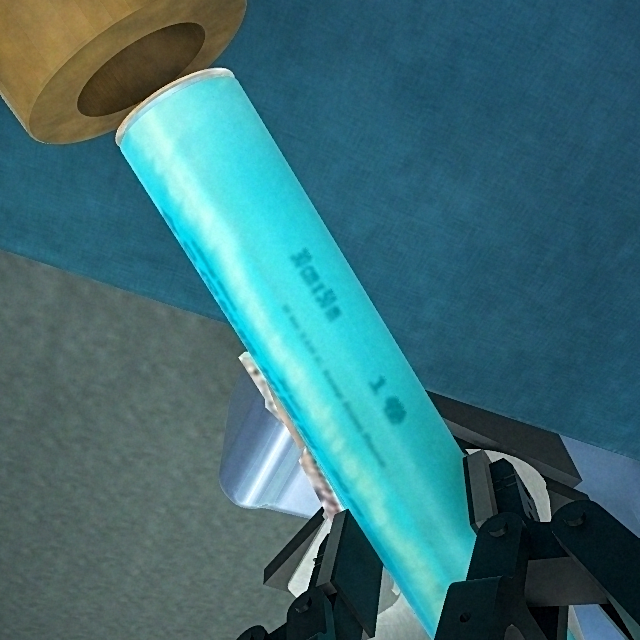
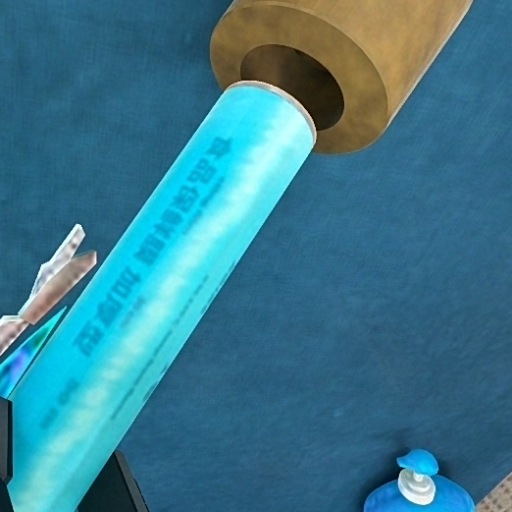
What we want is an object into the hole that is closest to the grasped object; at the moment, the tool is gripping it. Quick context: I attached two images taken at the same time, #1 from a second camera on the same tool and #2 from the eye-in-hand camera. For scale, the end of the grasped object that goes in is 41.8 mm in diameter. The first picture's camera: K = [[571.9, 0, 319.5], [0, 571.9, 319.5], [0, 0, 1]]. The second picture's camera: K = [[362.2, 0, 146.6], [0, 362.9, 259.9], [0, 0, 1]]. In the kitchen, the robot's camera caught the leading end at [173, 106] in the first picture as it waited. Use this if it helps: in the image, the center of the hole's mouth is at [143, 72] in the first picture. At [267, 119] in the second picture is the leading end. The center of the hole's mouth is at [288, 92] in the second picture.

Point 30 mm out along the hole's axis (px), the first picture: [201, 158]
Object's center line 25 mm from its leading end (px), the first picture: [217, 177]
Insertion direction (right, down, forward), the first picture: [-0.55, -0.82, -0.16]
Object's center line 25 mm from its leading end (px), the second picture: [234, 168]
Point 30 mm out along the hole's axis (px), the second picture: [245, 153]
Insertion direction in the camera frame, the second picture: [0.58, -0.81, 0.03]
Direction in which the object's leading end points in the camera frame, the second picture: [0.57, -0.82, 0.11]
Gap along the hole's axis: 12.2 mm
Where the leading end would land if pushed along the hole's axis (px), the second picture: [285, 95]
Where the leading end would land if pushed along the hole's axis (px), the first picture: [150, 71]

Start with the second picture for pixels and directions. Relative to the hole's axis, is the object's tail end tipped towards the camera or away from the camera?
Towards

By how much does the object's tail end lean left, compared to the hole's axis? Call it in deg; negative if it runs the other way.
-1

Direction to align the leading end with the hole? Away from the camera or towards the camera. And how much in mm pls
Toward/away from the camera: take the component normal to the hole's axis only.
3.0 mm towards

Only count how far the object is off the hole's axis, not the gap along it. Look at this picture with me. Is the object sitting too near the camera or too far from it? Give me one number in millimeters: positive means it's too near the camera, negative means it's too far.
-3.0 mm

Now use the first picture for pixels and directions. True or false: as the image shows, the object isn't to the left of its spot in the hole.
True

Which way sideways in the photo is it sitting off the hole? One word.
right
